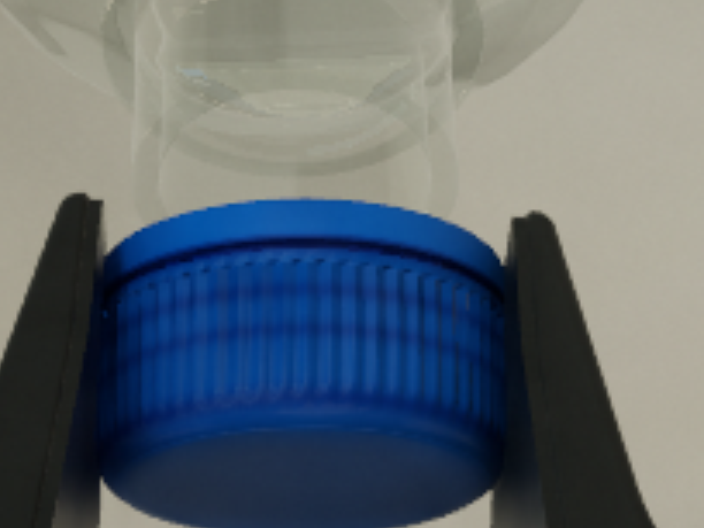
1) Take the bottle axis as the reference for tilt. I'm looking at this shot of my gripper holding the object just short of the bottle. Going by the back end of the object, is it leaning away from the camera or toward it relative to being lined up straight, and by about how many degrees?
Away from the camera, 17°
